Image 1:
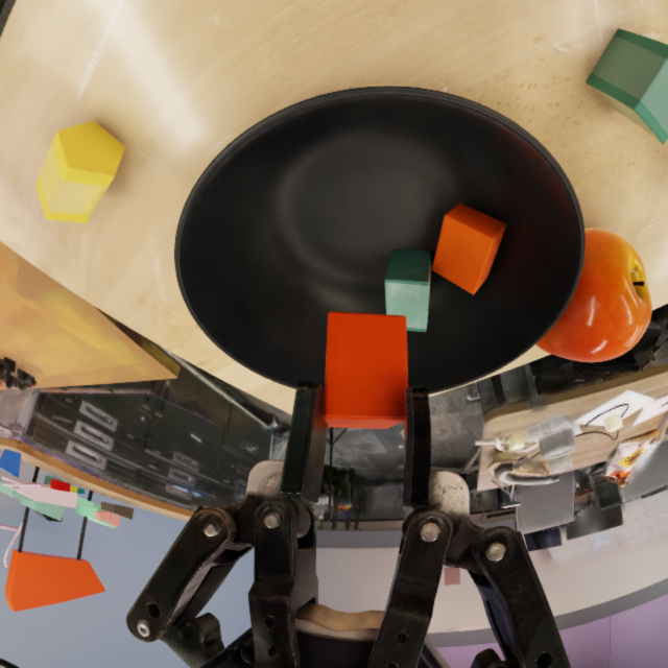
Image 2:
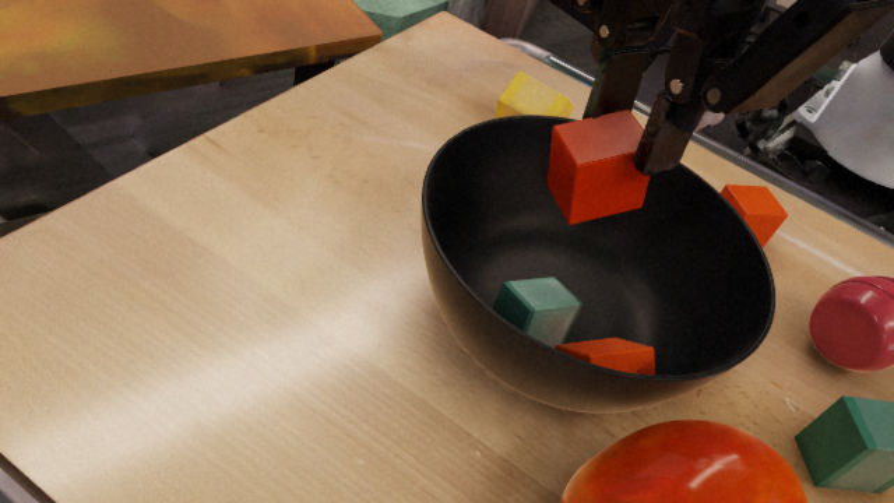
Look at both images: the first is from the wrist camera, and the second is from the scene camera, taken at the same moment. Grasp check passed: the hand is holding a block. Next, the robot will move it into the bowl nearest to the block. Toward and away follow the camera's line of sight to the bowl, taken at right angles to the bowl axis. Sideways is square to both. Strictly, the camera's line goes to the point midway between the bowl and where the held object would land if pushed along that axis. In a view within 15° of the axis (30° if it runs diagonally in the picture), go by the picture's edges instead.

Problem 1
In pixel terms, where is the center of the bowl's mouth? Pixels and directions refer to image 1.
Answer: (385, 307)

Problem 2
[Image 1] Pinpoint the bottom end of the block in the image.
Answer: (362, 330)

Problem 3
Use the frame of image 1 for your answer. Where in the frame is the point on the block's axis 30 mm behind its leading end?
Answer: (360, 407)

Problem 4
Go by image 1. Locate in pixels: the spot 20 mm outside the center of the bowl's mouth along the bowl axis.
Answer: (388, 348)

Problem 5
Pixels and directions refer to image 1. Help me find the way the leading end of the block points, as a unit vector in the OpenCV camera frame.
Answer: [0.04, -0.94, 0.35]

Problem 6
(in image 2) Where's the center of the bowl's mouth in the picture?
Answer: (601, 224)

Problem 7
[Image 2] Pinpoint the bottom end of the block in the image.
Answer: (593, 196)

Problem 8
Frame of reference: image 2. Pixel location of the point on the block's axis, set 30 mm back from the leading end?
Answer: (601, 147)

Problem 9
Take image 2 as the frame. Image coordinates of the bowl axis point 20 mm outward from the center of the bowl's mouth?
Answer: (618, 192)

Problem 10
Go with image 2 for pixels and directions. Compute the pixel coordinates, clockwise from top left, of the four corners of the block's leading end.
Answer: (546, 185), (617, 168), (642, 208), (568, 226)

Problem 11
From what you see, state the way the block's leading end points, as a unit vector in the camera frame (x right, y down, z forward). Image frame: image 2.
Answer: [0.05, 0.64, 0.76]

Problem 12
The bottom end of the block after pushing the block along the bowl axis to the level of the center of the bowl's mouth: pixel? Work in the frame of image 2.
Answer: (586, 211)

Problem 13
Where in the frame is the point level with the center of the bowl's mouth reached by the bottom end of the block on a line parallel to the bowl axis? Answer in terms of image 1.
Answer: (361, 312)

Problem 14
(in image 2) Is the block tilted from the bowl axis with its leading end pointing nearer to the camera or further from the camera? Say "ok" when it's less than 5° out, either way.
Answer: further

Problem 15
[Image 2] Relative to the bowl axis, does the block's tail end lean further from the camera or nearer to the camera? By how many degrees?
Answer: nearer, 11°

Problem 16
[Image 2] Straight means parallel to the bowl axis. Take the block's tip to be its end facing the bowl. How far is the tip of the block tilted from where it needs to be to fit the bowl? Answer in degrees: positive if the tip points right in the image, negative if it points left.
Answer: +12°

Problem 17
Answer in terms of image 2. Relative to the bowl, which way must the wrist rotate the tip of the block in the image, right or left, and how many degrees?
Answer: Left, 12 degrees

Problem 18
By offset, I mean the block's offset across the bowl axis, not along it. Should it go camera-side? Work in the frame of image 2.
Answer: Yes.

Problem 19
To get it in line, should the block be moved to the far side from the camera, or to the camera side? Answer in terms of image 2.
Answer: To the camera side, 4.0 mm.

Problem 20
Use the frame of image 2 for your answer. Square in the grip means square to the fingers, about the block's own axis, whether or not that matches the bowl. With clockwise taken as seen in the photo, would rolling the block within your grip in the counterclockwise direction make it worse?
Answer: No

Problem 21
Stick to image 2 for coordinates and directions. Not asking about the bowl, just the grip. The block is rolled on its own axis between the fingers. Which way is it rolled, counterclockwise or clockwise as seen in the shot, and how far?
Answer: Clockwise, 12°

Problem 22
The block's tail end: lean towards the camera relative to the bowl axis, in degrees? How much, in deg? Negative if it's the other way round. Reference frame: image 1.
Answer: -16

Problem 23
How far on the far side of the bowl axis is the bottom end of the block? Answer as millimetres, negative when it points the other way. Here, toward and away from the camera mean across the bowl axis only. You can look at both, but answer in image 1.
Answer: 2.4

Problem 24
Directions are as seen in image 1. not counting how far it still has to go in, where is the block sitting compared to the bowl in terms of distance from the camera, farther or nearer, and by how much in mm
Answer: farther, 2.4 mm
